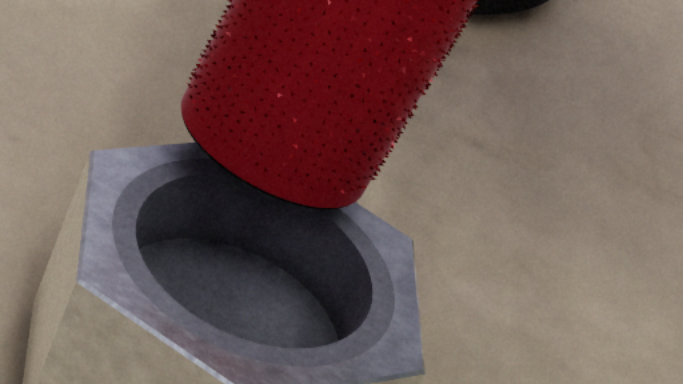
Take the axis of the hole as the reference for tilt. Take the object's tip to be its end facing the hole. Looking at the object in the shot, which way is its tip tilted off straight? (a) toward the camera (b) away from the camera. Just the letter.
a
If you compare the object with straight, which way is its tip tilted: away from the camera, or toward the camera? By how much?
Toward the camera, 8 degrees
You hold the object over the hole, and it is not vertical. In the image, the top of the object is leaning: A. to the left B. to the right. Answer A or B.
B
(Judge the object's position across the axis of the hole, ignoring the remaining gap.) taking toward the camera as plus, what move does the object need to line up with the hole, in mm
+24 mm
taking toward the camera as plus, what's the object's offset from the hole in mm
-24 mm
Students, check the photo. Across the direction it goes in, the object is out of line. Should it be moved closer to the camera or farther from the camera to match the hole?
Closer
